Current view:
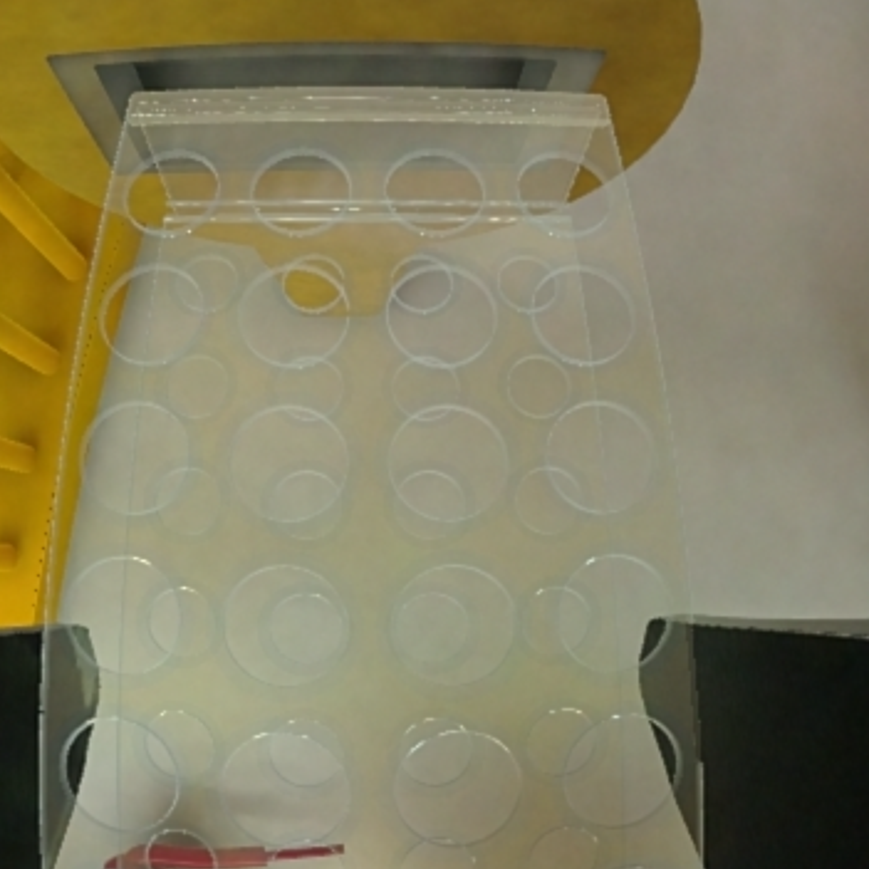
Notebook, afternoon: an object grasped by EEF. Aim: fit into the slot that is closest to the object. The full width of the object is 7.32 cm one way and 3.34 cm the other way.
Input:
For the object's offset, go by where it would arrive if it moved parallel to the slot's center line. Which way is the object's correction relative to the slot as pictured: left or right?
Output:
Left
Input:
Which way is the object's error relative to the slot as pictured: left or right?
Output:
Right
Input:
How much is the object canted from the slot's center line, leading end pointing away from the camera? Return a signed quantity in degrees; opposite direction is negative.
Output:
8
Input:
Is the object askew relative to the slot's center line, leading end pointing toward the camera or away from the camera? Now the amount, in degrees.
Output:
8° away
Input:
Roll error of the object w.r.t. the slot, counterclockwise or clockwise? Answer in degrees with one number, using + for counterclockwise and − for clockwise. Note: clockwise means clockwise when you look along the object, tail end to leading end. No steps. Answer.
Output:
1
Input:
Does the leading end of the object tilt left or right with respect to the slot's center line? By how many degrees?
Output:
1° right
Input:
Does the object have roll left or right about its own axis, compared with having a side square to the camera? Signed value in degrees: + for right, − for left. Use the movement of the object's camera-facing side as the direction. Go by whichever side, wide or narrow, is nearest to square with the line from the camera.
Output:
0
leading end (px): (368, 153)
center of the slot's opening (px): (325, 114)
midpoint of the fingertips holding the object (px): (367, 631)
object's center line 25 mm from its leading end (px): (367, 286)
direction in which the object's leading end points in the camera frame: [-0.01, -0.88, 0.47]
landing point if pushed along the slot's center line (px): (367, 111)
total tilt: 8°
